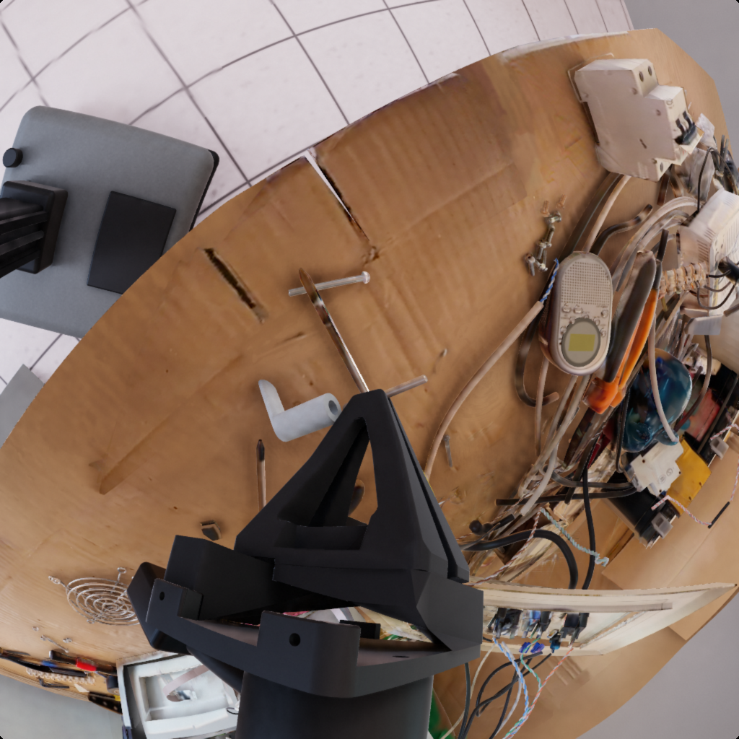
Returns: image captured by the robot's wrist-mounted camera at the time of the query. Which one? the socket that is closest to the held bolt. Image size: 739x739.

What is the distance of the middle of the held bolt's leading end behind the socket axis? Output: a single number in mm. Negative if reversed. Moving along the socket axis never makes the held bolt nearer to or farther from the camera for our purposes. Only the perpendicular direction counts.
7.7

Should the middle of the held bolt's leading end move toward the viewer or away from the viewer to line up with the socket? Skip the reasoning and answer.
Toward

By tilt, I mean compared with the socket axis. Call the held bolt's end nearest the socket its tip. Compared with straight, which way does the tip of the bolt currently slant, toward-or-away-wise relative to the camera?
Toward the camera

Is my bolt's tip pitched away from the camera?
No.

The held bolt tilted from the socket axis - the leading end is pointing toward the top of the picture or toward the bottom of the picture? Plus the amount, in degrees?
Down, 1 deg

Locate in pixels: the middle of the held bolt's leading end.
(344, 411)

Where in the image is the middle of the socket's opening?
(333, 407)

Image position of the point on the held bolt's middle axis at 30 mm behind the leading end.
(408, 384)

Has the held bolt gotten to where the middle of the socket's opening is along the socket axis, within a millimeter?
Yes

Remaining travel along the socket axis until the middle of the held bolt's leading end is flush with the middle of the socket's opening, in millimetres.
0.3 mm

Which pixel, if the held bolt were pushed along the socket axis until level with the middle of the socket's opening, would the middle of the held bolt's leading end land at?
(343, 411)

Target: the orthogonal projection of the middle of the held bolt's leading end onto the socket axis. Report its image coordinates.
(333, 407)

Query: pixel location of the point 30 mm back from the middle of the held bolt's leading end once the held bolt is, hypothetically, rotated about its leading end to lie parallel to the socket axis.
(407, 386)

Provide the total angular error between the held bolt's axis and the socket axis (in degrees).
4 deg
